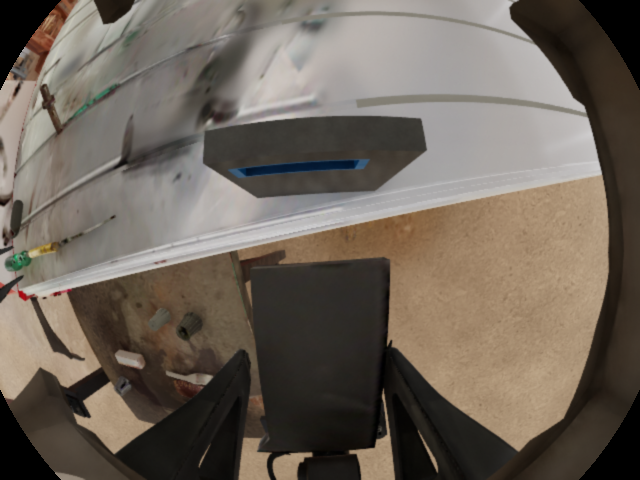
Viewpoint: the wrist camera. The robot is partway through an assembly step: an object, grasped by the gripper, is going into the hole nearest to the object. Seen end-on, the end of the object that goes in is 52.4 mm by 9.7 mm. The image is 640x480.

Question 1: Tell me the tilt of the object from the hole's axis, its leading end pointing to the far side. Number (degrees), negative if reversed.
-1.1

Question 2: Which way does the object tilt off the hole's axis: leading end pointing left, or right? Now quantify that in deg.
Left, 0.3°

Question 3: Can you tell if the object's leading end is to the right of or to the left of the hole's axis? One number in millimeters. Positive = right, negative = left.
6.6

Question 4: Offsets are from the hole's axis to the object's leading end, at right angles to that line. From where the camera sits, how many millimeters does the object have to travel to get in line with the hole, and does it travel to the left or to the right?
6.6 mm, to the left

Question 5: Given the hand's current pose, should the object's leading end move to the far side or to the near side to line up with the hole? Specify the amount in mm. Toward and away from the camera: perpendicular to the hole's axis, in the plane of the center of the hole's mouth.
Far side, 24.5 mm

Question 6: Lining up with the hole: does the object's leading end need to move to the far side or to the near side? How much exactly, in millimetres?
Far side, 24.5 mm

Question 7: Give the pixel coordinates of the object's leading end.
(319, 263)

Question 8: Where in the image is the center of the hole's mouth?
(298, 167)

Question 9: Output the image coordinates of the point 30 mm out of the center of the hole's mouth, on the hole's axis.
(301, 228)

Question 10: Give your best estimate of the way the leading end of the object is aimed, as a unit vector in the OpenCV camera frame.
[-0.07, -1.00, -0.03]

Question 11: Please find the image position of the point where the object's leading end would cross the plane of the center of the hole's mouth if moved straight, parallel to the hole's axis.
(312, 149)
